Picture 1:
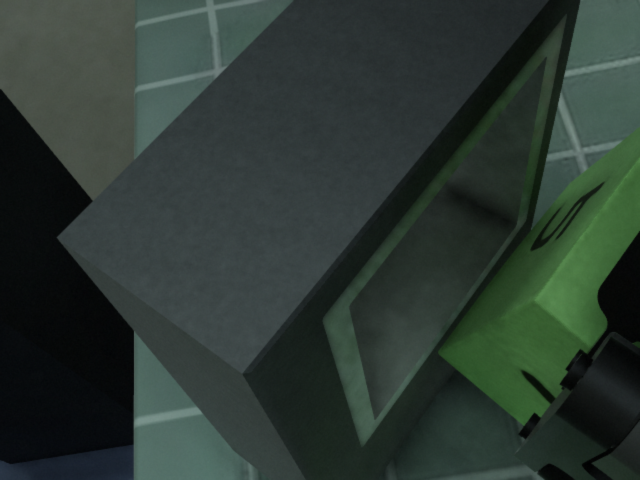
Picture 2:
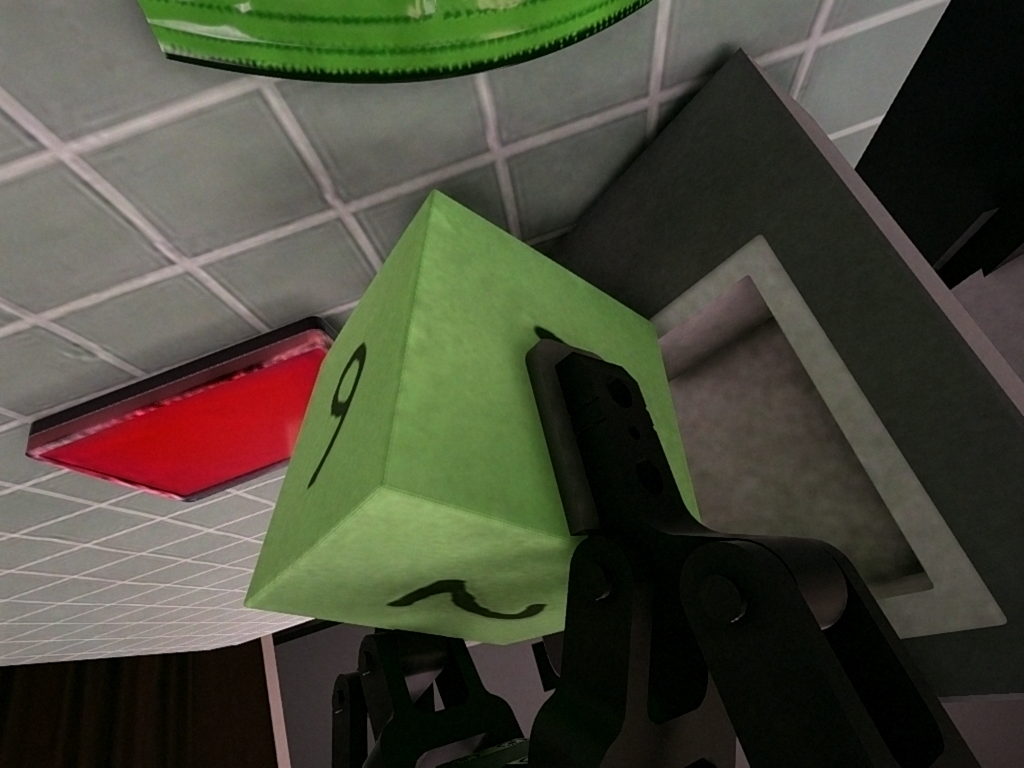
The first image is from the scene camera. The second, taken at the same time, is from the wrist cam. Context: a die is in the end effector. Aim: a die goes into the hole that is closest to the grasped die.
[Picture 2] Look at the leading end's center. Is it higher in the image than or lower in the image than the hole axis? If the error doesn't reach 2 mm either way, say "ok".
ok
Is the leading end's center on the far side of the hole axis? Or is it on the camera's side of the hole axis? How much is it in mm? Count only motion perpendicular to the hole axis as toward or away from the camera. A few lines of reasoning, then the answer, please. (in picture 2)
Picture 2: leading end at (581, 486), hole at (689, 472)
Picture 1: leading end at (553, 225), hole at (452, 256)
Let g be the gap along the axis, d the offset away from picture 2's camera, and s the offset downward in picture 2
s ≈ 1.4 mm
In picture 2 it looks 29.2 mm out along the axis: 0.54 g + 0.84 d - 0.01 s = 29.2
In picture 1 it looks 18.1 mm out along the axis: 0.97 g + 0.16 d - 0.18 s = 18.1
Solving: g = 14.7 mm, d = 25.3 mm
So: Far side, 25.3 mm
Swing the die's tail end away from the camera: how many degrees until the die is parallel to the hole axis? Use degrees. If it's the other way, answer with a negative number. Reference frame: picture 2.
-4
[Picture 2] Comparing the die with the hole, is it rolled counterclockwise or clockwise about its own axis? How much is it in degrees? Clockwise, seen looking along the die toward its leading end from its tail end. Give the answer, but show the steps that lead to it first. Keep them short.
Across its leading end, its midline runs from (572, 386) to (594, 623)
Matched to the hole, that would run from (574, 385) to (592, 624)
So it's rolled about 1° counterclockwise
So: Counterclockwise, 1°
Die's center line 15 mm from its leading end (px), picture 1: (600, 263)
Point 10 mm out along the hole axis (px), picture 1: (487, 276)
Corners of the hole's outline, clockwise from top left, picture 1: (547, 53), (516, 226), (374, 421), (348, 305)
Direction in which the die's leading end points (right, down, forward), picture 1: [-0.76, -0.64, 0.10]
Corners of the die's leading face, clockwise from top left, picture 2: (509, 433), (656, 324), (723, 589), (507, 647)
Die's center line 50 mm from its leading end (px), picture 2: (425, 429)
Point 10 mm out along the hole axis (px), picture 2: (666, 473)
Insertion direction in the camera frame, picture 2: [0.79, 0.07, 0.61]
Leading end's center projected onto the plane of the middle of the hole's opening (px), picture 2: (616, 483)
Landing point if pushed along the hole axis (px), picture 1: (503, 198)
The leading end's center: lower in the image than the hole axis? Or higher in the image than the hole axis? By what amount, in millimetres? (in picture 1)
Higher, 18.9 mm
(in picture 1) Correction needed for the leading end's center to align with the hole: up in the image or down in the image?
Down
